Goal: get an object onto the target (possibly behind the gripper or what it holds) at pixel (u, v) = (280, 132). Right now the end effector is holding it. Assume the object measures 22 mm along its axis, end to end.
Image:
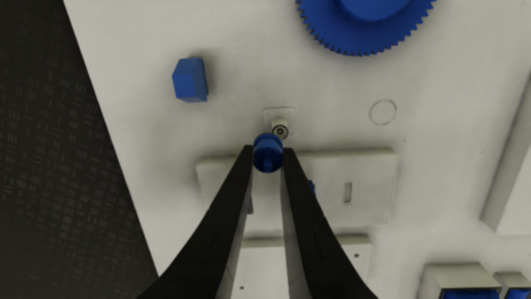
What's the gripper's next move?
Move the object 6.3 mm right and 4.4 mm toward the camera. Then slide it straight on.
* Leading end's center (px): [267, 146]
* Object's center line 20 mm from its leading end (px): [267, 165]
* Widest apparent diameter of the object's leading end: 30 px
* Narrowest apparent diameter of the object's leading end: 27 px
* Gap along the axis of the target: 6.8 mm
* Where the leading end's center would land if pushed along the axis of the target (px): [268, 140]
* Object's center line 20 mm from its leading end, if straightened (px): [267, 165]
